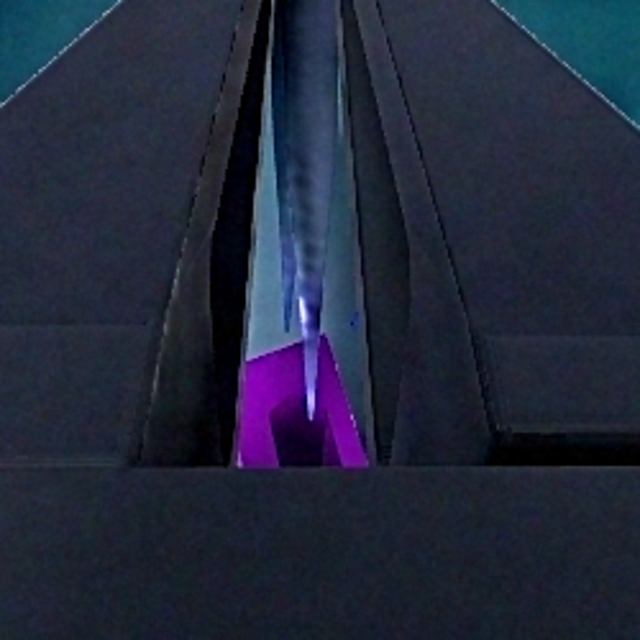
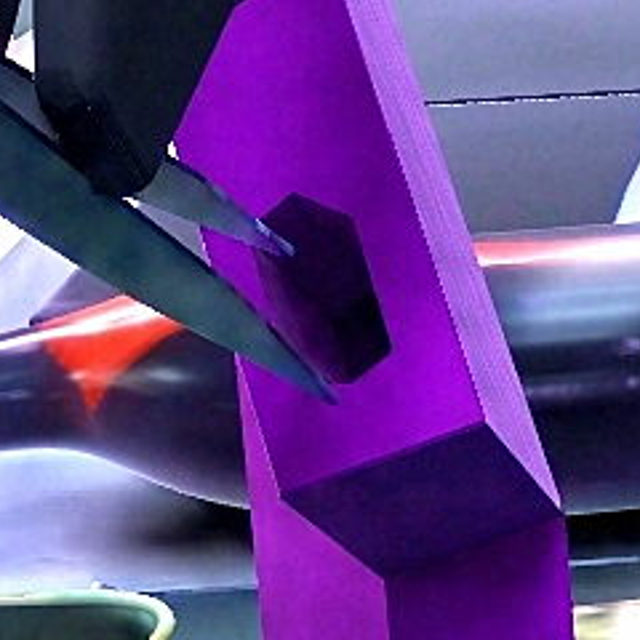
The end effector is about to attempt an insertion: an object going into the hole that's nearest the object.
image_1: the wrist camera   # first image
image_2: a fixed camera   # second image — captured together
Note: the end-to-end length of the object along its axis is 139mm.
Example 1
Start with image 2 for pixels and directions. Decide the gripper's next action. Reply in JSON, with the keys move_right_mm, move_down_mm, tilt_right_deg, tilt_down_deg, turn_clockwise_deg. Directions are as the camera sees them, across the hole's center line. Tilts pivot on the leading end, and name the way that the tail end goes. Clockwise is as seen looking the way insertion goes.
{"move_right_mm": -1.9, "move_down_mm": -6.0, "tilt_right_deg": -1, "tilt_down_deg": -6, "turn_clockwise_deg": 0}
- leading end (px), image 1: (298, 371)
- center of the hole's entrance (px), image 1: (308, 458)
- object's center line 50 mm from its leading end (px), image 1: (302, 106)
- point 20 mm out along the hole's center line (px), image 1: (312, 372)
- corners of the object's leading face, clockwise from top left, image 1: (283, 331), (289, 329), (314, 416), (308, 418)
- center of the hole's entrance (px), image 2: (318, 288)
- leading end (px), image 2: (313, 326)
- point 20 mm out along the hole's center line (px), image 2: (263, 228)
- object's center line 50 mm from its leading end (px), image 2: (159, 229)
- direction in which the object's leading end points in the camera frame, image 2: [0.21, 0.24, 0.95]
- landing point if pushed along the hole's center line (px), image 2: (339, 353)
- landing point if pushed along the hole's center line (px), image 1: (296, 413)
